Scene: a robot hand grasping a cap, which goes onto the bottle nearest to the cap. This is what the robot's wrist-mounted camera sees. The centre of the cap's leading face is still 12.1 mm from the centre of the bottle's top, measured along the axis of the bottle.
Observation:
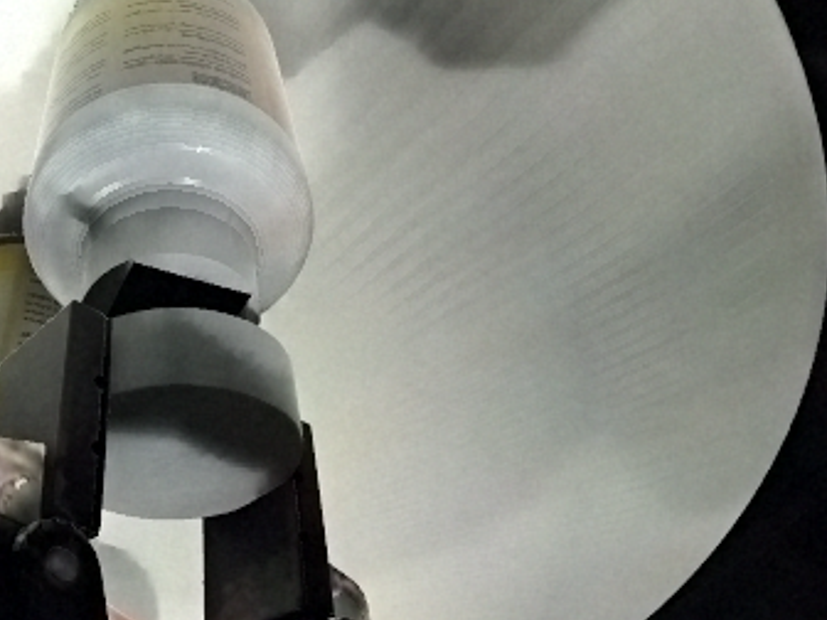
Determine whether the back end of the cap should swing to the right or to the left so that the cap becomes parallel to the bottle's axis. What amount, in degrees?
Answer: 0°
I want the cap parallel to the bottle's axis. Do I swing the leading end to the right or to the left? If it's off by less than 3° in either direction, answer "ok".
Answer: ok
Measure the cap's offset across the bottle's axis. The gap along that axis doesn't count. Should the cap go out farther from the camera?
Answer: No
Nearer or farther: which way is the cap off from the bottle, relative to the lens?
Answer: Farther
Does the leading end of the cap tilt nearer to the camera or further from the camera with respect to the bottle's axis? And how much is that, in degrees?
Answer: nearer, 4°
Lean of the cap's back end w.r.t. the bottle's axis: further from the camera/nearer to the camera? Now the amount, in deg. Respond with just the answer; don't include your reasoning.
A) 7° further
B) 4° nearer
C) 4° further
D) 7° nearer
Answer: C
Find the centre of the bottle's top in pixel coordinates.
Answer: [170, 321]
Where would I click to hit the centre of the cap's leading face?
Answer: [173, 387]
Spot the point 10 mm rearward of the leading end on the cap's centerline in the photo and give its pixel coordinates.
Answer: [174, 437]
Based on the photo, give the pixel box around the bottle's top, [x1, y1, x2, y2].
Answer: [80, 253, 260, 380]
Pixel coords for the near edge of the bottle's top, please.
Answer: [168, 252]
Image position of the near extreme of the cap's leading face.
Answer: [172, 307]
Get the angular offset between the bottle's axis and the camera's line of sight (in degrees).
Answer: 45°
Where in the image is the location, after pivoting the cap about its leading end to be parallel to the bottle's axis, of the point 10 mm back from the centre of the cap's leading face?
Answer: [173, 435]
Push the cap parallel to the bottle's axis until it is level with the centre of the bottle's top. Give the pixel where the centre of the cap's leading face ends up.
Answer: [172, 335]
